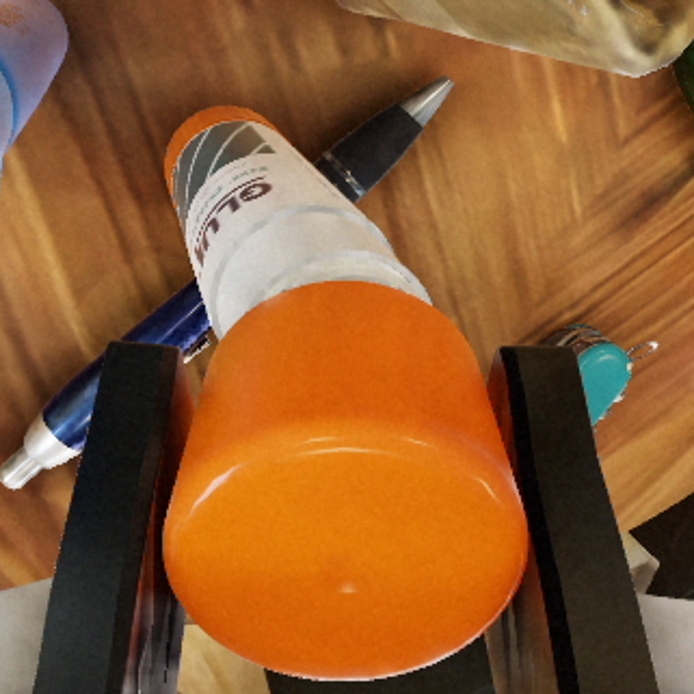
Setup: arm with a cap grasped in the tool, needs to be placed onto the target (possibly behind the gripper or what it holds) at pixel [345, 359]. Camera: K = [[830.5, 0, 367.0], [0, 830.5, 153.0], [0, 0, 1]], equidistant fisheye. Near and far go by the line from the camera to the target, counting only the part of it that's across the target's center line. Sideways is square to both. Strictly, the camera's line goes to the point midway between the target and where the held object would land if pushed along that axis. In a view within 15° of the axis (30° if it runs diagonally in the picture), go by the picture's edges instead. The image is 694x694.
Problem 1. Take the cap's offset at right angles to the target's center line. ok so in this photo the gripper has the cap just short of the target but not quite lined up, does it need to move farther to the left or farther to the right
farther to the right
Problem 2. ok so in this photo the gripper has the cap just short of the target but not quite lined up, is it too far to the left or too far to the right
too far to the left
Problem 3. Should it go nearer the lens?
No
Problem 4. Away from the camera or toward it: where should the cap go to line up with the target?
Away from it
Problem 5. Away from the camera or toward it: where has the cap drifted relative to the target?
Toward it
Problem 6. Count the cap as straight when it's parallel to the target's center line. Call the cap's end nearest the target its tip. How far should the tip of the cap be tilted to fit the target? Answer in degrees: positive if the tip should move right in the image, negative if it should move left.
-13°
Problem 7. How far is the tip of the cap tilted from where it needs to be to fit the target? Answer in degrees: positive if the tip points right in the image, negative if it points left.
+13°
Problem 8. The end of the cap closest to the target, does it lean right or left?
It leans right.
